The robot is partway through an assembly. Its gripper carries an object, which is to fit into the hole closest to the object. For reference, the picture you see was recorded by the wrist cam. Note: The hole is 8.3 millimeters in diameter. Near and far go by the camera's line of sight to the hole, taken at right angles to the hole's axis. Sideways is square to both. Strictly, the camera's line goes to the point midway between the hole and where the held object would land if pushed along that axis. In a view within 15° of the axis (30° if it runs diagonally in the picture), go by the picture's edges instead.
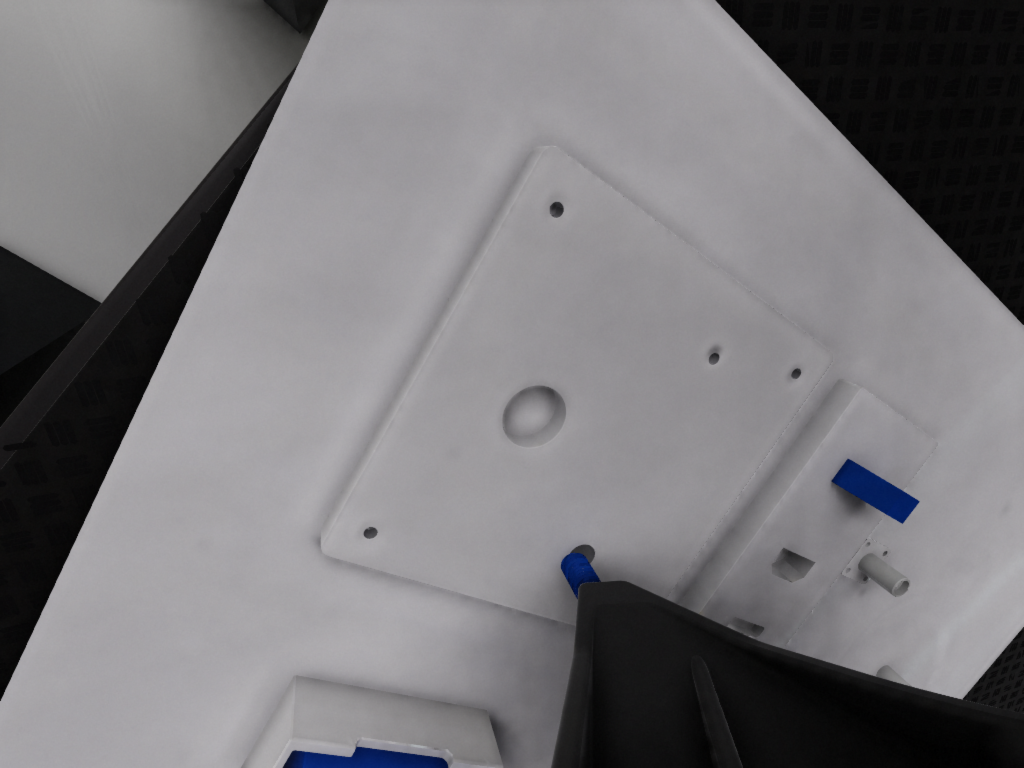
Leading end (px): (573, 563)
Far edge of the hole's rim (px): (587, 566)
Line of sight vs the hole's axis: 45.1°
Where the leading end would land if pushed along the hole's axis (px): (571, 560)
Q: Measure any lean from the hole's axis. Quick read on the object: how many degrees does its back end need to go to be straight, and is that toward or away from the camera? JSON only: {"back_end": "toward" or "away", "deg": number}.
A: {"back_end": "away", "deg": 7.8}
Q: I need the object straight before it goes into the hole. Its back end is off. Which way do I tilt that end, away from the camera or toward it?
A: Away from the camera.
